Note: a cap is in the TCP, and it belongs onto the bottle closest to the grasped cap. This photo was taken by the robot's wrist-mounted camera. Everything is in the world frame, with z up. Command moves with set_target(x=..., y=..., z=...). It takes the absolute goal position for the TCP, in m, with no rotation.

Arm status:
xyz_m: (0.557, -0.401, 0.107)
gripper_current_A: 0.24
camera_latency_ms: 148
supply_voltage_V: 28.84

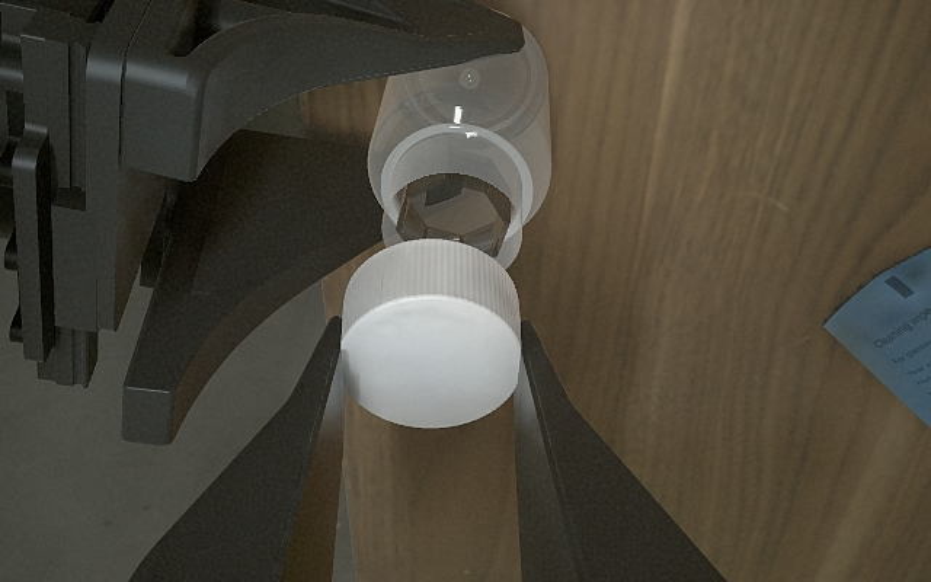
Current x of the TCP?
0.557 m
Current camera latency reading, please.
148 ms
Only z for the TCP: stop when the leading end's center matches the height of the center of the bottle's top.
set_target(x=0.557, y=-0.401, z=0.084)
